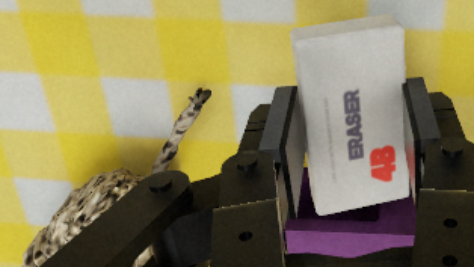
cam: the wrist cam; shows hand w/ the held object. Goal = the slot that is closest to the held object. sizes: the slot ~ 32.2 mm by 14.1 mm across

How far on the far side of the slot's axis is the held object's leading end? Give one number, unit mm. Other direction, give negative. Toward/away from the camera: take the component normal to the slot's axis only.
-3
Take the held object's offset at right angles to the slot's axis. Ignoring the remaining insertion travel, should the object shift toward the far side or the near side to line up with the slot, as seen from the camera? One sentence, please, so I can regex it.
It should shift toward the far side.
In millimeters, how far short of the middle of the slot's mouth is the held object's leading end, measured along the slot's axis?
5 mm
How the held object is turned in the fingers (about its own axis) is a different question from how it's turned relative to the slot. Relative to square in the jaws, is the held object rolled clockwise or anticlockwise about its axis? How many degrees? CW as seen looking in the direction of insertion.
13° anticlockwise
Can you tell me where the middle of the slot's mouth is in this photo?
(332, 201)
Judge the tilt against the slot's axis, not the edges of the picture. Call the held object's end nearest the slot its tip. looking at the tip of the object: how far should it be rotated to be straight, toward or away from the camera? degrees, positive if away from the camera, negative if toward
+22°
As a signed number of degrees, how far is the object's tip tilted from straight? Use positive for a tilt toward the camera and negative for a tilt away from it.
+22°
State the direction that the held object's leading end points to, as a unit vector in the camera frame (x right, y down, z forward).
[0.07, 0.89, 0.44]
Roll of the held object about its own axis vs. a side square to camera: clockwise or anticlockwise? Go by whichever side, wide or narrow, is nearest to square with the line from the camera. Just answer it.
Anticlockwise
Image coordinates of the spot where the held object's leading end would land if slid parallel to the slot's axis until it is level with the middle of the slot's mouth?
(361, 205)
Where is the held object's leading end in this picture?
(360, 196)
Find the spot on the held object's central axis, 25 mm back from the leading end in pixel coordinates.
(354, 131)
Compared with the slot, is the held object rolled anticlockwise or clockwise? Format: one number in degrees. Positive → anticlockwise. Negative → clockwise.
+19
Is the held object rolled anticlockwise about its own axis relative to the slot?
Yes
